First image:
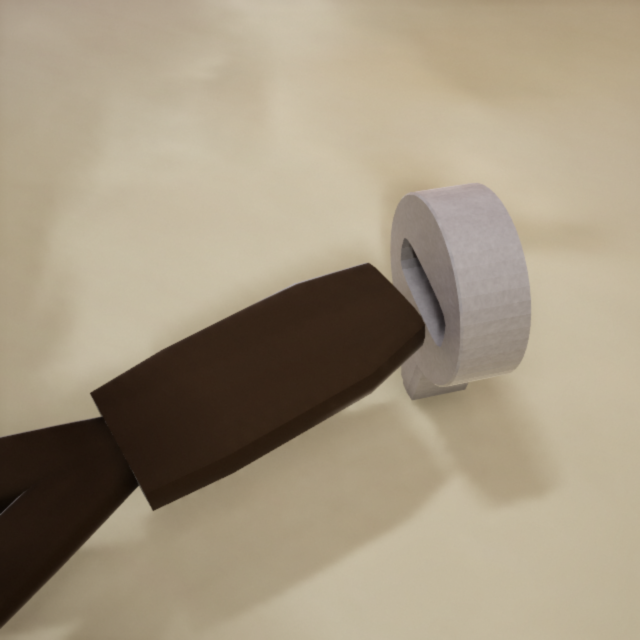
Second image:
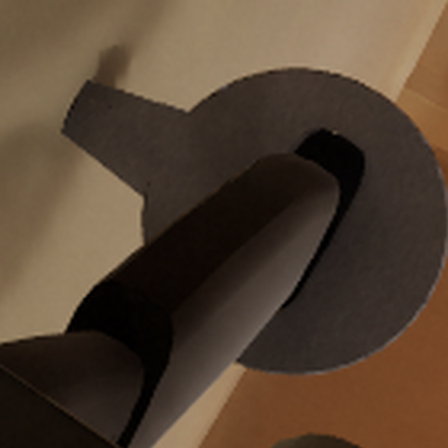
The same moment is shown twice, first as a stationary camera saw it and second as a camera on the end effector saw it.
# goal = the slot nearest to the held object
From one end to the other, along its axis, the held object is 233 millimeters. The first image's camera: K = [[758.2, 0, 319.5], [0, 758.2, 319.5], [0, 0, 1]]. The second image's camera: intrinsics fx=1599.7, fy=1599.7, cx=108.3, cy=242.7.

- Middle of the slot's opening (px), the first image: [421, 290]
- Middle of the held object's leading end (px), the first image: [394, 302]
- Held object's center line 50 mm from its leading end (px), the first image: [237, 392]
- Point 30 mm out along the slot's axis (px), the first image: [316, 309]
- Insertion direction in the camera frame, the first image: [0.97, -0.17, 0.18]
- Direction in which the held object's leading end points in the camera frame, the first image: [0.82, -0.46, 0.34]
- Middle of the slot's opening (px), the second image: [293, 222]
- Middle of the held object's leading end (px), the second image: [280, 230]
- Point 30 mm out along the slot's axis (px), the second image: [278, 226]
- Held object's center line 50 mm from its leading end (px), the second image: [174, 331]
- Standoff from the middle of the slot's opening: 8 mm
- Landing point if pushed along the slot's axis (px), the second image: [284, 229]
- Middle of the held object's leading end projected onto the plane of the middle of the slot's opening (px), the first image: [423, 297]

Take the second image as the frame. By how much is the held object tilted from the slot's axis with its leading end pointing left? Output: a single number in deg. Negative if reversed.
-13

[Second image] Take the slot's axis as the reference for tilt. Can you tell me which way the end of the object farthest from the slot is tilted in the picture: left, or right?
Left

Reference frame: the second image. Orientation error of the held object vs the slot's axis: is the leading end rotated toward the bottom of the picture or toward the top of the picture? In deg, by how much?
Up, 15 degrees

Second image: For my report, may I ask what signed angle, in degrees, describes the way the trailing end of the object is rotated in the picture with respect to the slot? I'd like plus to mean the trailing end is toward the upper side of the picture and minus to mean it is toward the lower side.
-15°

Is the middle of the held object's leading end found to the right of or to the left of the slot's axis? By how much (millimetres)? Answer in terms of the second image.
Left, 1 mm

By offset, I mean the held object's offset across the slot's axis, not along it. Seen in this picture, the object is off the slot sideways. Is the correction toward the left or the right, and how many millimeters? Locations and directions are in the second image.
Toward the right, 1 mm

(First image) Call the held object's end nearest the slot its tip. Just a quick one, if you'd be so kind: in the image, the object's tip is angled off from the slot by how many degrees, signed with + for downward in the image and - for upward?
-18°
